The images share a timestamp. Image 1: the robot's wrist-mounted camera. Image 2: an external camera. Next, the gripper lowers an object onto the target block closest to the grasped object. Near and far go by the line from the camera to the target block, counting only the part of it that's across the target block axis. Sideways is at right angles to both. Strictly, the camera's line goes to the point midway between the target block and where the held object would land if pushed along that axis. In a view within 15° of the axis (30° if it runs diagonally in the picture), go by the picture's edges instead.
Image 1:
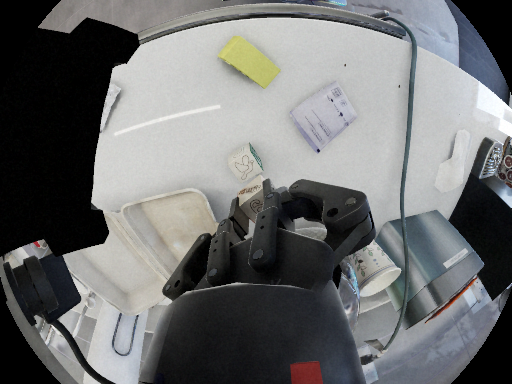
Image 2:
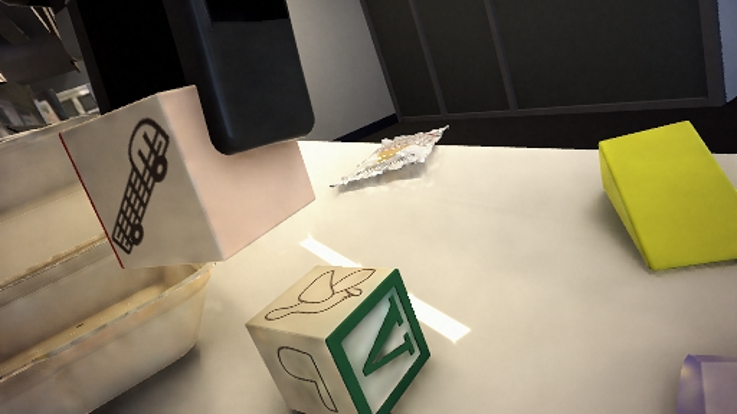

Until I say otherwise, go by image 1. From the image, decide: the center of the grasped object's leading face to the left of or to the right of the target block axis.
right
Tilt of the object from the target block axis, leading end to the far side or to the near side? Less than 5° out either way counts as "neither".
neither
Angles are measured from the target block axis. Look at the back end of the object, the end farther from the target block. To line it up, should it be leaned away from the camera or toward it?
Away
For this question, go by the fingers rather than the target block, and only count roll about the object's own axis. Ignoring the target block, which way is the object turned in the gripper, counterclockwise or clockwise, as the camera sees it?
It's turned counterclockwise in the gripper.
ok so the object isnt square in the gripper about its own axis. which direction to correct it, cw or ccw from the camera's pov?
cw
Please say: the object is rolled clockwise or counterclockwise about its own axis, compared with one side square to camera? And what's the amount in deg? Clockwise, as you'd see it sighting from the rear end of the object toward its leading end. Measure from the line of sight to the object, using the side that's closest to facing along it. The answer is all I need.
counterclockwise, 34°
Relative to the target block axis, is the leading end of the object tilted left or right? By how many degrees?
right, 1°
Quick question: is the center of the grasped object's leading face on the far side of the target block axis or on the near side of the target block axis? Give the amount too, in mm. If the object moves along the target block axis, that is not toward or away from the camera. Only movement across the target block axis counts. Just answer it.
far side, 16 mm
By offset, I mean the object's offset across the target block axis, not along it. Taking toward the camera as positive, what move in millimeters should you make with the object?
16 mm
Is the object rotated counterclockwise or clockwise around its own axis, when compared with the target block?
counterclockwise
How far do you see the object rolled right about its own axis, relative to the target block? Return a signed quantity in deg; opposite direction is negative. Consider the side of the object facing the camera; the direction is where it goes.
-10
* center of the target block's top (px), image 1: (245, 167)
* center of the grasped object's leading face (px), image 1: (257, 192)
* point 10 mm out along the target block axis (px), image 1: (245, 171)
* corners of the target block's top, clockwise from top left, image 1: (226, 164), (250, 150), (264, 171), (240, 184)
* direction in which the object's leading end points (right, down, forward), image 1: [-0.06, -0.51, 0.86]
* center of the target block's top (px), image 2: (320, 295)
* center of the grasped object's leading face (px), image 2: (223, 233)
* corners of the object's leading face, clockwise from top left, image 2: (122, 270), (222, 214), (317, 199), (226, 262)
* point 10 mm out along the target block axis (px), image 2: (306, 263)
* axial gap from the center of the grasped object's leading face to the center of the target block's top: 29 mm
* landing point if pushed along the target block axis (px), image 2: (276, 342)
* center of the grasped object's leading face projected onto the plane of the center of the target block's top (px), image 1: (255, 178)
